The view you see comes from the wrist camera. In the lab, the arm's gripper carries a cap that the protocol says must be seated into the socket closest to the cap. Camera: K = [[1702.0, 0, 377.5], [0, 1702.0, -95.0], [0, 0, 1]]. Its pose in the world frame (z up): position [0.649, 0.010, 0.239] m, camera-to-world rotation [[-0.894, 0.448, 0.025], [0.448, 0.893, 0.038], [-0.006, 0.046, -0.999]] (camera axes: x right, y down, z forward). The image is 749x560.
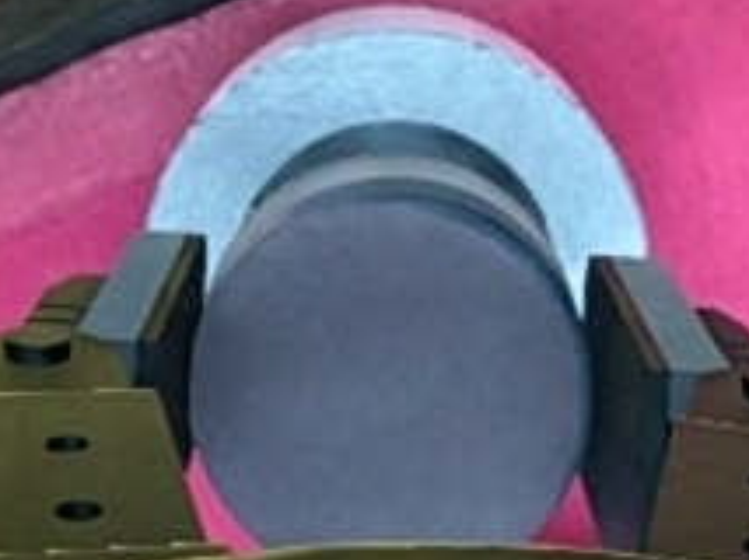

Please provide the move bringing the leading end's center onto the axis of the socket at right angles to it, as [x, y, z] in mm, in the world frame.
[0.6, 2.6, 0.0]
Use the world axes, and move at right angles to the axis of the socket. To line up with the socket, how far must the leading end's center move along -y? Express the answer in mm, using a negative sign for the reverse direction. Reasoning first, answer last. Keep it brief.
Move right ≈ 0.6 mm, along [-0.89, 0.45, 0.00]
Move down in the image ≈ 2.6 mm, along [0.45, 0.89, 0.00]
y: 0.6 × 0.45 + 2.6 × 0.89 = 2.6 mm
Answer: -2.6
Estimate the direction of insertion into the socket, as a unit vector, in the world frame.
[0.00, 0.00, -1.00]
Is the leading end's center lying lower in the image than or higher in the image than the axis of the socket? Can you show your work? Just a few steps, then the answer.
Leading end at (389, 336), socket at (394, 283)
Gap along the axis ≈ 30.6 mm
Pushed straight in, it lands at (389, 262)
Its miss has a component of 21.0 px up in the image
Scale that way ≈ 7.99 px/mm
Offset = 21.0 / 7.99 = 2.6 mm
Answer: higher
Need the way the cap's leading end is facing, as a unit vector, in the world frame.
[0.00, 0.00, -1.00]
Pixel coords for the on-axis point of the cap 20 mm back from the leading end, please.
(390, 399)
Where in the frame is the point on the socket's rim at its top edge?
(394, 120)
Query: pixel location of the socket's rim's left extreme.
(230, 282)
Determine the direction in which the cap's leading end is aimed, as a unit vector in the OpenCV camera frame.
[0.00, -0.05, 1.00]
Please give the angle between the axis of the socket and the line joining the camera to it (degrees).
15 deg
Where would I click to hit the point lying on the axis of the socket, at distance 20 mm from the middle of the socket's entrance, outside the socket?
(395, 330)
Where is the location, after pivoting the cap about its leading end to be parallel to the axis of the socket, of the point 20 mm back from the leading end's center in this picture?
(390, 399)
